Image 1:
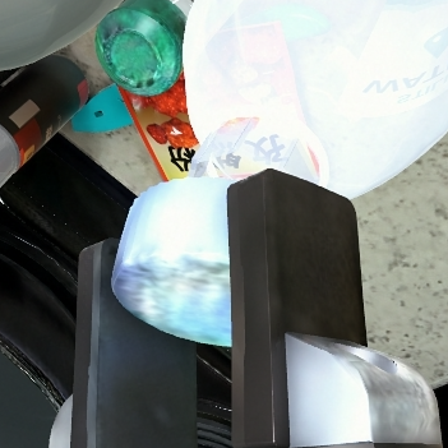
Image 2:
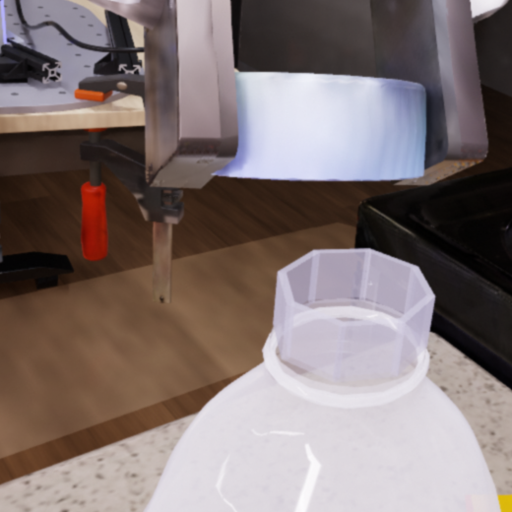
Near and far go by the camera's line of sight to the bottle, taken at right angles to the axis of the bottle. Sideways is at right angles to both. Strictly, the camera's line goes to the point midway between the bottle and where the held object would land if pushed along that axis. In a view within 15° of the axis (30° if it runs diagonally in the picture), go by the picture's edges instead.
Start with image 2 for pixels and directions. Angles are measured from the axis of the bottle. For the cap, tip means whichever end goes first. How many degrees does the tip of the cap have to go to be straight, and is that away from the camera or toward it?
19°, away from the camera
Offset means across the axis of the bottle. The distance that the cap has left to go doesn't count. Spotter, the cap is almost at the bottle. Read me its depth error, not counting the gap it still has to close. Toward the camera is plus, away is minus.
+11 mm
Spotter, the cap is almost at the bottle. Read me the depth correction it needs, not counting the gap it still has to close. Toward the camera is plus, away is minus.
-11 mm
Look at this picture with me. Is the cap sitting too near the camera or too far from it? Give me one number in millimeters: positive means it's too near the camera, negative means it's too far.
+11 mm
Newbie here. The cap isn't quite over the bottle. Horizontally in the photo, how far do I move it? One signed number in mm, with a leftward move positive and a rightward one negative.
-9 mm
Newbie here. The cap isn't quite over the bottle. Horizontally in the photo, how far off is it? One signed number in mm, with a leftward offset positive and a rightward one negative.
+9 mm
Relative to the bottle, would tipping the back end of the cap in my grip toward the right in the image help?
Yes
